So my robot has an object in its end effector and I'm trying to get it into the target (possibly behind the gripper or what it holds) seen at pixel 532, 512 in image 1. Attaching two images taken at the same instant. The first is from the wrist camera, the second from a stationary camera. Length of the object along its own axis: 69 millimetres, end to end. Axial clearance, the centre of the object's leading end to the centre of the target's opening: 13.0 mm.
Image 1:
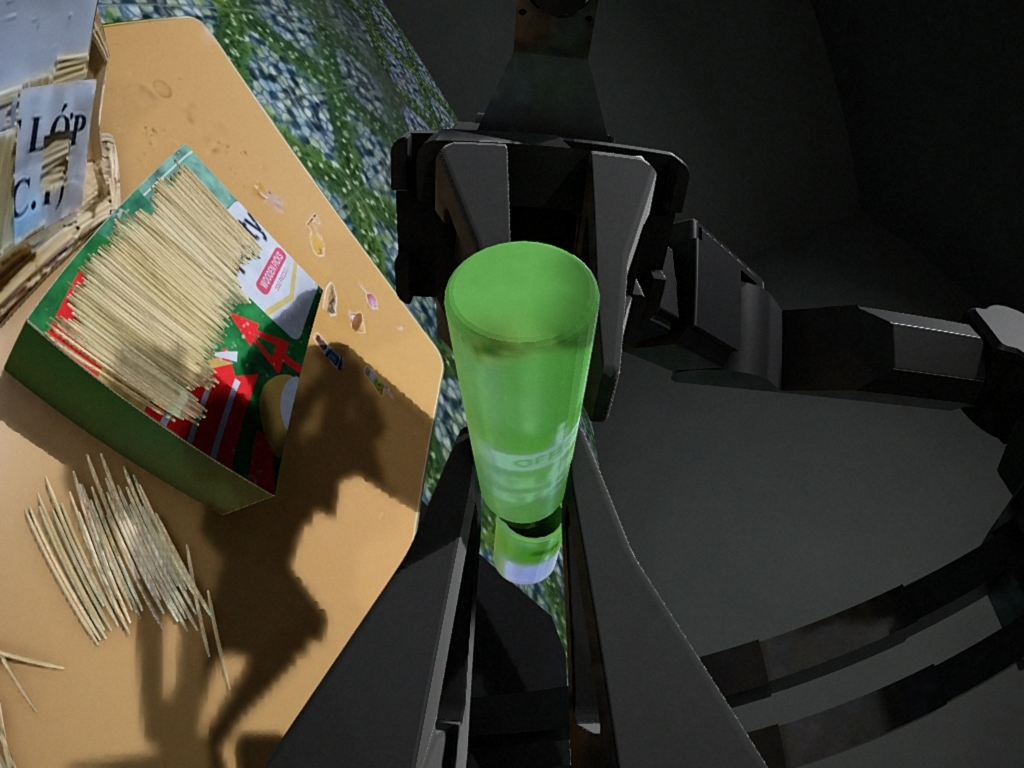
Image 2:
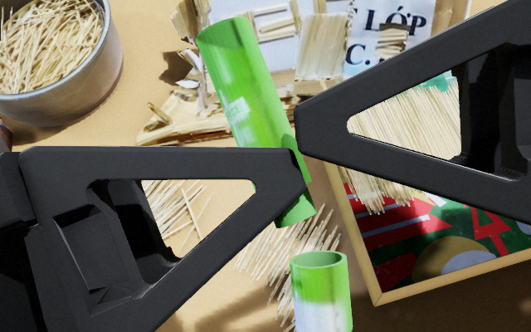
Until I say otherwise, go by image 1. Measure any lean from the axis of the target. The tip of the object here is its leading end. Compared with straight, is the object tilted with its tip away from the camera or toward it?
It's tilted with its tip away from the camera.
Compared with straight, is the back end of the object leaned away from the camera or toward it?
Toward the camera
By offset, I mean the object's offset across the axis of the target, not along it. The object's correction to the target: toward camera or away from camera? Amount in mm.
Away from camera, 6.0 mm.
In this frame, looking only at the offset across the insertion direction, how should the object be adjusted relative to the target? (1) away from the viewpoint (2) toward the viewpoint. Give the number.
1
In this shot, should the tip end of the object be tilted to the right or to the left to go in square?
It should be tilted to the left.
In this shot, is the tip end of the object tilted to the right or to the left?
It's tilted to the right.
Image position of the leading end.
(523, 499)
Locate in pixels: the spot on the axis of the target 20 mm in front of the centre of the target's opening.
(541, 463)
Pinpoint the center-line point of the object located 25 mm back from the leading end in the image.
(523, 452)
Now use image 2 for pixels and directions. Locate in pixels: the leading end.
(296, 219)
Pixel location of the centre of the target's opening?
(317, 259)
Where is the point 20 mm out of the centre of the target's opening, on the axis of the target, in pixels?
(311, 199)
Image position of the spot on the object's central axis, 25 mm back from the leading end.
(269, 150)
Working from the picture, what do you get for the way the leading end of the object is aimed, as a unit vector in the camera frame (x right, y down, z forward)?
[0.37, 0.93, 0.01]
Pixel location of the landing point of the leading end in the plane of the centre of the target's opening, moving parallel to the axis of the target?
(300, 257)
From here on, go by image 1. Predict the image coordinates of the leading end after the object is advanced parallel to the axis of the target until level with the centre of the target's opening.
(519, 529)
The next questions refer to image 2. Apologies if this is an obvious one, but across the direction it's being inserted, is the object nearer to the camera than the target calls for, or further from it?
further
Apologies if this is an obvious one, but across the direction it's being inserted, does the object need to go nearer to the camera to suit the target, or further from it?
nearer
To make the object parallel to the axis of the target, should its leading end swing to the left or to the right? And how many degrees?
16° left
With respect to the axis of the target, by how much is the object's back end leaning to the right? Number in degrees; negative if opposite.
-16
